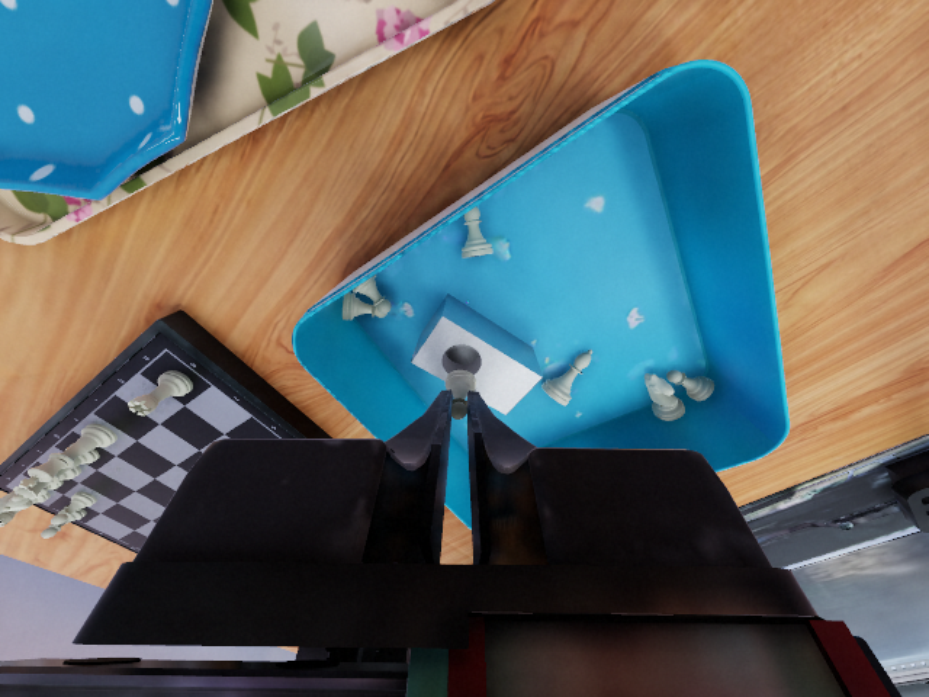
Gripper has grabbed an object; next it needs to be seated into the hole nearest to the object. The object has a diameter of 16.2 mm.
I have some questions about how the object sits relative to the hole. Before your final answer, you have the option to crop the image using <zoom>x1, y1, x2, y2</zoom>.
<zoom>380, 290, 530, 440</zoom>
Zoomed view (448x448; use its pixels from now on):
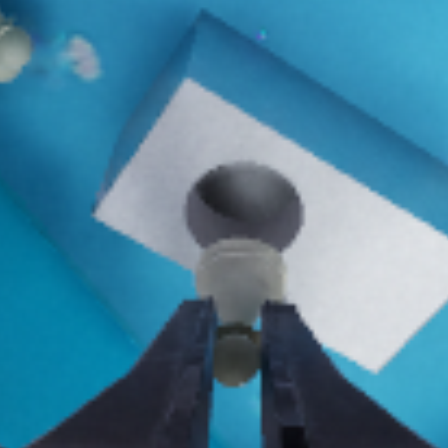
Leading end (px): (241, 269)
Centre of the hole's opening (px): (243, 214)
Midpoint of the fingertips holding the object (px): (236, 293)
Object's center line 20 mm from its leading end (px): (234, 359)
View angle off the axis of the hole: 32°
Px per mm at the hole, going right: 5.6
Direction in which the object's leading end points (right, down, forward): [0.05, -0.64, 0.77]
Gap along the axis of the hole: 4 mm
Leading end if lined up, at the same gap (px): (243, 226)
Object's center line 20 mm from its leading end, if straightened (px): (236, 342)

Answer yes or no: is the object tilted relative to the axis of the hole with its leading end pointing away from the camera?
No

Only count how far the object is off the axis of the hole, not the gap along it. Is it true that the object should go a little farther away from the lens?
No

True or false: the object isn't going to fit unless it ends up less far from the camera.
True

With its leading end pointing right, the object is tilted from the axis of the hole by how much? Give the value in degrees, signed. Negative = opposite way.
0
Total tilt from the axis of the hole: 11°
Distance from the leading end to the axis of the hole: 9 mm
